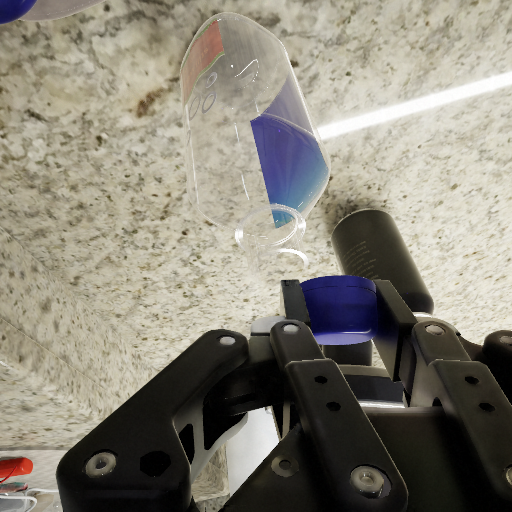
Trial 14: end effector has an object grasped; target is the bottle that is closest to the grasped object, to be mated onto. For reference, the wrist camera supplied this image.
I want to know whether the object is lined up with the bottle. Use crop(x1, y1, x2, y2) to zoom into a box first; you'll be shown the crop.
crop(170, 120, 440, 390)
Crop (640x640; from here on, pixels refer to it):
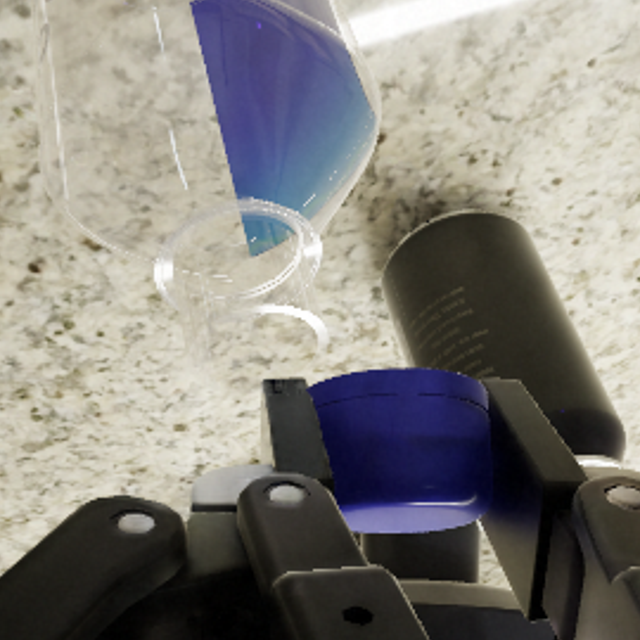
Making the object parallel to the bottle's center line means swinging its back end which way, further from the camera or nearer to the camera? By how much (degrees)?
nearer, 16 degrees
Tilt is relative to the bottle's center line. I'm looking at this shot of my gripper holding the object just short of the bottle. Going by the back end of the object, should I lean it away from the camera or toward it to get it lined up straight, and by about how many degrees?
Toward the camera, 16°
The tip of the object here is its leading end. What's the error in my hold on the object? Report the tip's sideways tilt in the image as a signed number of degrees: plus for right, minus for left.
12°
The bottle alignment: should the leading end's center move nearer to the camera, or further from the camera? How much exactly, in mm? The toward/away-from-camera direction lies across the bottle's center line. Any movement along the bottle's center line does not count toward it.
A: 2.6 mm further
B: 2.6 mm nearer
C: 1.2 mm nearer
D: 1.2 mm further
A
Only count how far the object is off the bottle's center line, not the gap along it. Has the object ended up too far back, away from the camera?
No
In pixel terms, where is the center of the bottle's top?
(258, 352)
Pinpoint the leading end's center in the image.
(390, 396)
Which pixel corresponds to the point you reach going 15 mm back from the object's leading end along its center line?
(396, 488)
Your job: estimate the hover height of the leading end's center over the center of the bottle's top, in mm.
17.6 mm
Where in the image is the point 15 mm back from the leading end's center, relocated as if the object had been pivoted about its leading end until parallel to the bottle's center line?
(416, 476)
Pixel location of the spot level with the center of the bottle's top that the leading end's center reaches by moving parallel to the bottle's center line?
(364, 314)
